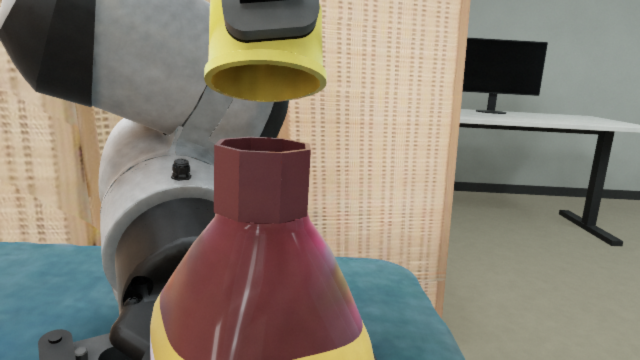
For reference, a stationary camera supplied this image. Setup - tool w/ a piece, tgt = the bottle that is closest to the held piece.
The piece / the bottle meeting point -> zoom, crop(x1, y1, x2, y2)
crop(160, 0, 360, 200)
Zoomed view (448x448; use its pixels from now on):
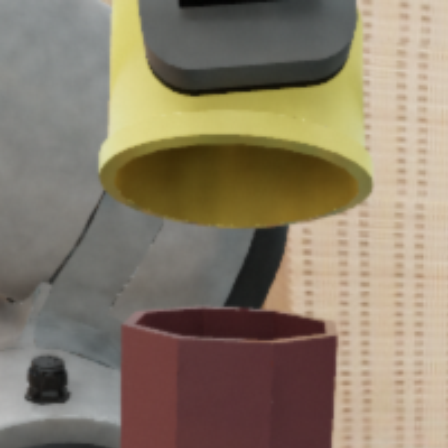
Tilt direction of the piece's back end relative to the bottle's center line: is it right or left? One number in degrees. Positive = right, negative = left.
-1
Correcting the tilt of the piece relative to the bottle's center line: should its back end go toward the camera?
yes
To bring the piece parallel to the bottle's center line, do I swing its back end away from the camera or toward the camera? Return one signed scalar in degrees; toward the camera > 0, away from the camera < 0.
+21
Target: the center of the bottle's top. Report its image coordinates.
(234,322)
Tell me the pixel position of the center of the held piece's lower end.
(237,191)
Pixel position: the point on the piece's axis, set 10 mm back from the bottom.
(238,112)
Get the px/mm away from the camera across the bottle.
1.3
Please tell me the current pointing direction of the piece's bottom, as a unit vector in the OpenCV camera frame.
[0.01, 0.99, -0.12]
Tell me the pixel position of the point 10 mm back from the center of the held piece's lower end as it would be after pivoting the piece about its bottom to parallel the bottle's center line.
(240,105)
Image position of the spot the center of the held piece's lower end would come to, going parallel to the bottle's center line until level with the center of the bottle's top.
(234,323)
